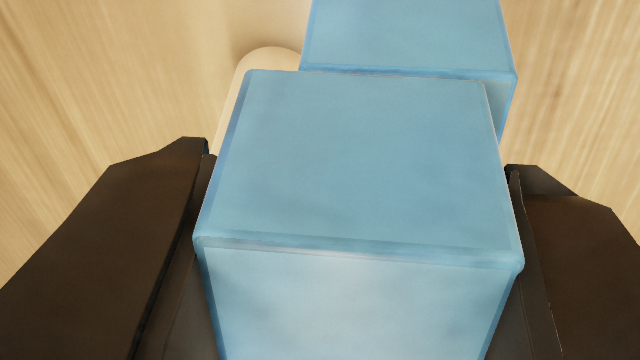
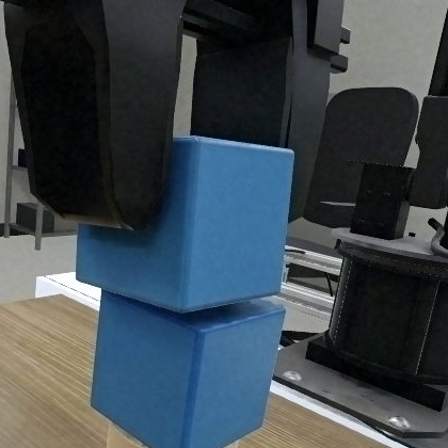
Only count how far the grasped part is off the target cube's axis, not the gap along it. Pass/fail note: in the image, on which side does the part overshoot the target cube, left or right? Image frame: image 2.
Left

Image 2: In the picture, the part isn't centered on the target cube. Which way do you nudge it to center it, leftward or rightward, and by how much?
Rightward, 3.6 mm

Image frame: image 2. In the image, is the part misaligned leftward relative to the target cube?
Yes

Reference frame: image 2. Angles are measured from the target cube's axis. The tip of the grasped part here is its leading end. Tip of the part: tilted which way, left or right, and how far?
3.4° to the right

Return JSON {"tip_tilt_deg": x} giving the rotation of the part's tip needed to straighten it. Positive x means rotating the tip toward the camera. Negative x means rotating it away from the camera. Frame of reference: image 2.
{"tip_tilt_deg": -4.1}

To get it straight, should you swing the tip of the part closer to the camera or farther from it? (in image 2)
farther

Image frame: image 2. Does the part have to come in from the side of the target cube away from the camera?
No

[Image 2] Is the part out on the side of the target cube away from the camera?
No
